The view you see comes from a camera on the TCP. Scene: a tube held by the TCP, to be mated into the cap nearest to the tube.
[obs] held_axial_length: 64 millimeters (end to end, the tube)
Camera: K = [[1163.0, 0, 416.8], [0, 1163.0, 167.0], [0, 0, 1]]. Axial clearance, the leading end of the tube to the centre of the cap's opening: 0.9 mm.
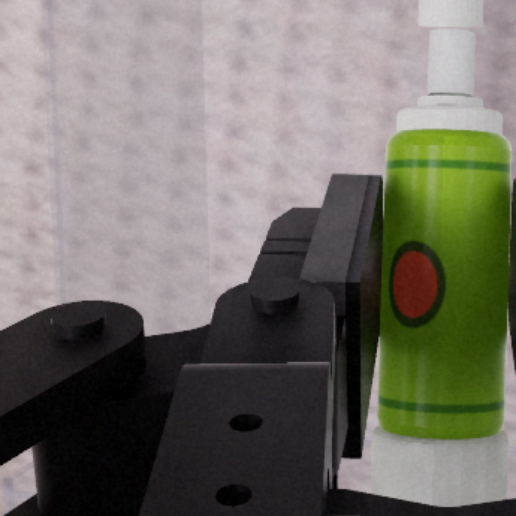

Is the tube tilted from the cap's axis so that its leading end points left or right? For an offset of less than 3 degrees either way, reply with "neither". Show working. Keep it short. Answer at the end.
Leading end at [452, 32]
50 mm back along its center line: [441, 392]
If it were straight, that would be at [446, 376]
The difference has a component of 4.2 px left
At about 7.03 px/mm, that's 4.2 / 7.03 = 0.6 mm
Its back end leans asin(0.6 / 50) = 1° that way, so its leading end points right
=> neither

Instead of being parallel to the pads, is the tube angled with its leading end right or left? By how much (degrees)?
Right, 1 degree

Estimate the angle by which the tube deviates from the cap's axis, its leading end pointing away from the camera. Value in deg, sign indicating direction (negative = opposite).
+11
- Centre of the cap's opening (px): [450, 26]
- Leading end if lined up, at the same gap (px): [450, 32]
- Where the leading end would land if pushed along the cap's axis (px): [452, 26]
